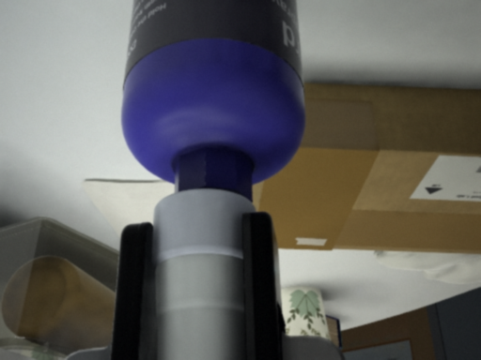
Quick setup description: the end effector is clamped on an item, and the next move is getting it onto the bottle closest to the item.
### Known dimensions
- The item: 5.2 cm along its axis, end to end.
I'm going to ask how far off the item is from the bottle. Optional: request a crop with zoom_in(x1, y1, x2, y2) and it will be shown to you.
zoom_in(100, 60, 400, 360)
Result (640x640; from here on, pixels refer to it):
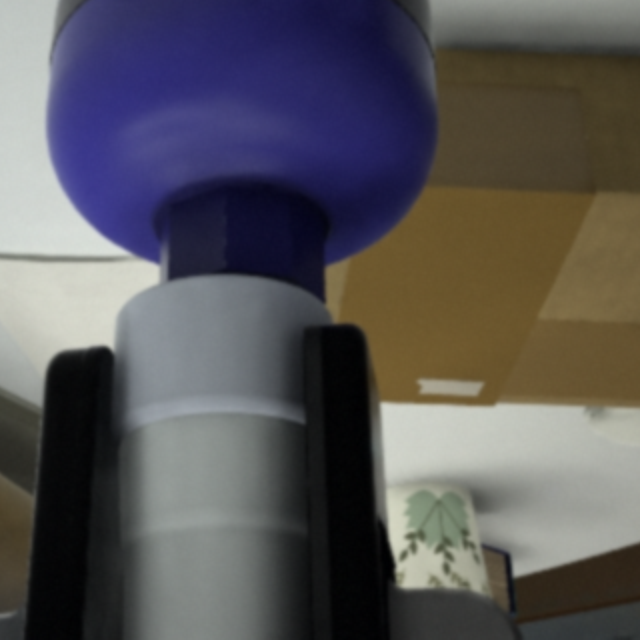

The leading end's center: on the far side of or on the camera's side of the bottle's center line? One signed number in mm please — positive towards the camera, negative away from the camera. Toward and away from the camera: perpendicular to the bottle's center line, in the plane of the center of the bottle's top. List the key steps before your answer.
Leading end at (225, 322), bottle at (241, 310)
Gap along the axis ≈ 1.9 mm
Pushed straight on, it lands at (225, 308)
Its miss has a component of 1.5 px towards the camera
Scale that way ≈ 3.86 px/mm
Offset = 1.5 / 3.86 = 0.4 mm
Answer: 0.4

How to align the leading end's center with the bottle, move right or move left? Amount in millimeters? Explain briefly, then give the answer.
Leading end at (225, 322), bottle at (241, 310)
Gap along the axis ≈ 1.9 mm
Pushed straight on, it lands at (225, 308)
Its miss has a component of 16.0 px left
Scale that way ≈ 8.6 px/mm
Offset = 16.0 / 8.6 = 1.9 mm
Answer: 1.9 mm right

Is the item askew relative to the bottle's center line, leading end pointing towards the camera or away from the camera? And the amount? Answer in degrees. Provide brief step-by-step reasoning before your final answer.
If it were straight, the item would be seen about 64° from end-on
It's seen about 65° from end-on
Its tail end leans 65 - 64 = 1° away from the camera, so its leading end points towards the camera
Answer: 1 degree towards
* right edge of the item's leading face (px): (333, 323)
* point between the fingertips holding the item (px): (221, 369)
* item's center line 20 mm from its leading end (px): (223, 492)
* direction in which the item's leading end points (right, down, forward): [-0.02, -0.88, 0.47]
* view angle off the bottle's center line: 63 degrees
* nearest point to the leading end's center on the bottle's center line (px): (241, 324)
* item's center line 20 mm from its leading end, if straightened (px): (221, 491)
